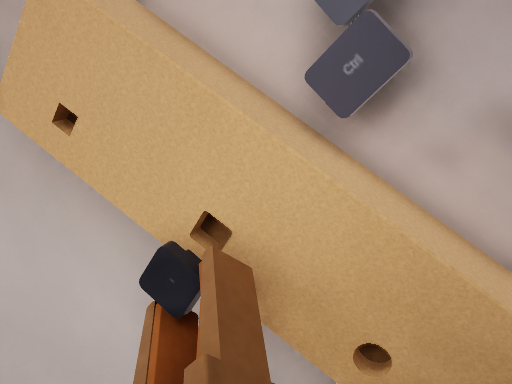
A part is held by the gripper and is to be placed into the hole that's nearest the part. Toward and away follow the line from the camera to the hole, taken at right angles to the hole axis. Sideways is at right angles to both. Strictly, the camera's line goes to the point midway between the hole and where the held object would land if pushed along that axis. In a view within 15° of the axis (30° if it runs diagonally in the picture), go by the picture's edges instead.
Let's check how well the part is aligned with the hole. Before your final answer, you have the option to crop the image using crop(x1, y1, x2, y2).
crop(160, 160, 320, 320)
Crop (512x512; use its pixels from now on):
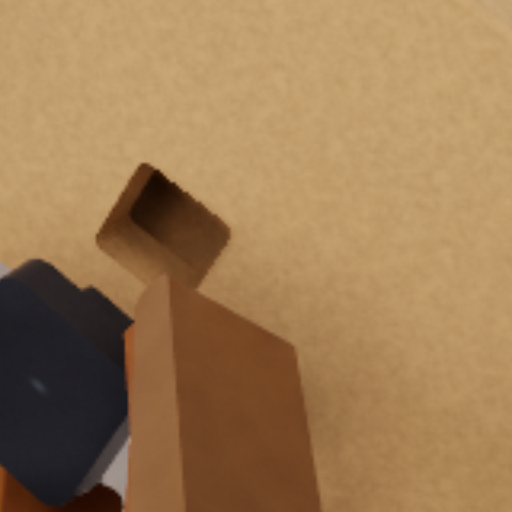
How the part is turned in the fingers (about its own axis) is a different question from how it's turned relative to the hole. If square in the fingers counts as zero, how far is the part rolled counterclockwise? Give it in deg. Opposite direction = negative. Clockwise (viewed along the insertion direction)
11
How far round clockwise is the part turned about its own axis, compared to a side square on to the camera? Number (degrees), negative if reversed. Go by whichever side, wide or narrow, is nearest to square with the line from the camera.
-21
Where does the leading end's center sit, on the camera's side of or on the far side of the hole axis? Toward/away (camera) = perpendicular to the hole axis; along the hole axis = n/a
far side
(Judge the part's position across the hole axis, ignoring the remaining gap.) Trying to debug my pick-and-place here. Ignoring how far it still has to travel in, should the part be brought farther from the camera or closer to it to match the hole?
Closer
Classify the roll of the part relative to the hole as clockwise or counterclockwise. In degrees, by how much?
0°
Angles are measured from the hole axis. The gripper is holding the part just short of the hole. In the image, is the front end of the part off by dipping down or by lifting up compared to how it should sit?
down
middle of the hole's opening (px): [162, 236]
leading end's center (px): [102, 348]
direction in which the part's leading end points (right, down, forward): [0.39, -0.18, 0.90]
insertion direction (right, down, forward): [0.37, -0.29, 0.88]
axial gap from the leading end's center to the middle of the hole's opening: 1.2 cm
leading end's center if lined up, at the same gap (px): [102, 285]
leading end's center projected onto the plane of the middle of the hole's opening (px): [160, 296]
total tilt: 7°
